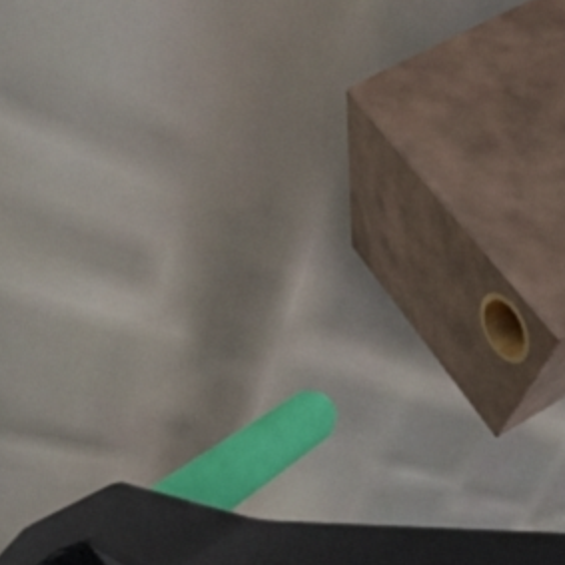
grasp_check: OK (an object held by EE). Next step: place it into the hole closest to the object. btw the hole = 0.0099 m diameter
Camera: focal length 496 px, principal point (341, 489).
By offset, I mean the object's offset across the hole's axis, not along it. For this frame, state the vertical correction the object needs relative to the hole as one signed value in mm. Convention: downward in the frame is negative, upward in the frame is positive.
-3 mm
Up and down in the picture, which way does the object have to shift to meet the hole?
Down
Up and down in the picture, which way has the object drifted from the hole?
Up
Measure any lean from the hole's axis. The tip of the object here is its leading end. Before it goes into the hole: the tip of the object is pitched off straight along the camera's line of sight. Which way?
Away from the lens
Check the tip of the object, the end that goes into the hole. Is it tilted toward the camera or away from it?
Away from it
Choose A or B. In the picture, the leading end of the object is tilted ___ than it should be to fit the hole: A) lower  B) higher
B
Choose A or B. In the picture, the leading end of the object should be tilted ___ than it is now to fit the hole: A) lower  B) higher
A
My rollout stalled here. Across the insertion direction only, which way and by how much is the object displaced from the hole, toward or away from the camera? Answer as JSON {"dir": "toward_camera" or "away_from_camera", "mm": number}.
{"dir": "away_from_camera", "mm": 5}
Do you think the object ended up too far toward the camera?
No
